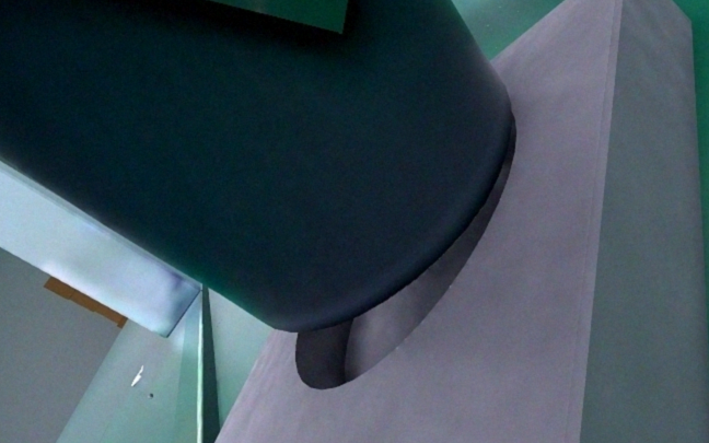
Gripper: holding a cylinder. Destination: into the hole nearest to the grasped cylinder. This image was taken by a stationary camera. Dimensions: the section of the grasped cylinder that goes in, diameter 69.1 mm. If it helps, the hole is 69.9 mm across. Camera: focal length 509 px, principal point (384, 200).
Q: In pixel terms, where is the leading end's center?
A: (367, 186)

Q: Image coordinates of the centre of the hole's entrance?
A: (392, 231)

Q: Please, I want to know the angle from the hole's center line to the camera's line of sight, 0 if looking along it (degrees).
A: 70.6°

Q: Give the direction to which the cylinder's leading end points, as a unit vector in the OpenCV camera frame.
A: [0.61, 0.60, 0.52]

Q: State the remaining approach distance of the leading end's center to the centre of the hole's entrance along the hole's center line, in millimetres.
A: 9.7 mm

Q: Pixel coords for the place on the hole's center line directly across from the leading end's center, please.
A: (356, 206)

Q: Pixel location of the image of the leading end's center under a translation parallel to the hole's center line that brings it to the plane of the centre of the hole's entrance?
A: (402, 211)

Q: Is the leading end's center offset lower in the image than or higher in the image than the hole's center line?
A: Higher

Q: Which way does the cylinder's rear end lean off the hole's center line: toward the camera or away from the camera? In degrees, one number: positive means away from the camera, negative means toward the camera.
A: -15.2

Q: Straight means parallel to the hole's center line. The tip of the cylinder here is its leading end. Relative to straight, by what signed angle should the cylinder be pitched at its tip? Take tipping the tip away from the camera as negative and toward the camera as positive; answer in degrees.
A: +15.2°

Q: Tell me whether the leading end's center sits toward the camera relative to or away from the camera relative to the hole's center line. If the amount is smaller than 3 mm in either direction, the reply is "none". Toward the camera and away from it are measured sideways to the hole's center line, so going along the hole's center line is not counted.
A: none

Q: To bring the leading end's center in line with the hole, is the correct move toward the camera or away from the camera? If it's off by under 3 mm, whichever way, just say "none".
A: none
